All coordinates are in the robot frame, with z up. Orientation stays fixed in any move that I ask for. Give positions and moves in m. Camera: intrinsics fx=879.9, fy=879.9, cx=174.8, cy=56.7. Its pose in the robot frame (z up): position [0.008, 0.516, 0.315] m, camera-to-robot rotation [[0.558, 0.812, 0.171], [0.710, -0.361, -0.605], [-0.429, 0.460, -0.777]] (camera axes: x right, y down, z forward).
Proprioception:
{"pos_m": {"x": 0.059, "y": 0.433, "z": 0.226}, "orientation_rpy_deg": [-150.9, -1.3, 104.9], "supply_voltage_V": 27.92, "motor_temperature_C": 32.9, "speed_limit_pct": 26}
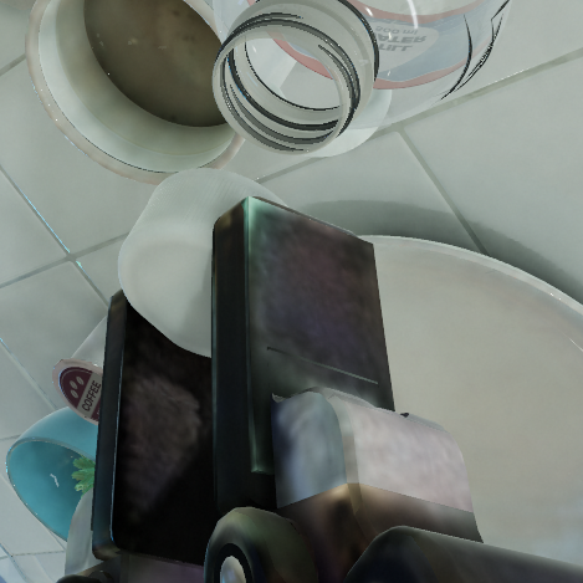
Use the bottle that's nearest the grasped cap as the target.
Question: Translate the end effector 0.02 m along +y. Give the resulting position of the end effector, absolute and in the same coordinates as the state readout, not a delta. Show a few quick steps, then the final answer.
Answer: Now at {"x": 0.059, "y": 0.433, "z": 0.226}
Move by {"x": 0.000, "y": 0.020, "z": 0.000}
x: 0.059 + 0.000 = 0.059
y: 0.433 + 0.020 = 0.453
z: 0.226 + 0.000 = 0.226
So: {"x": 0.059, "y": 0.453, "z": 0.226}
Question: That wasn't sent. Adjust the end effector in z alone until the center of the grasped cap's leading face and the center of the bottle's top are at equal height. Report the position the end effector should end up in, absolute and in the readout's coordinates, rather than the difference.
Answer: {"x": 0.059, "y": 0.433, "z": 0.200}
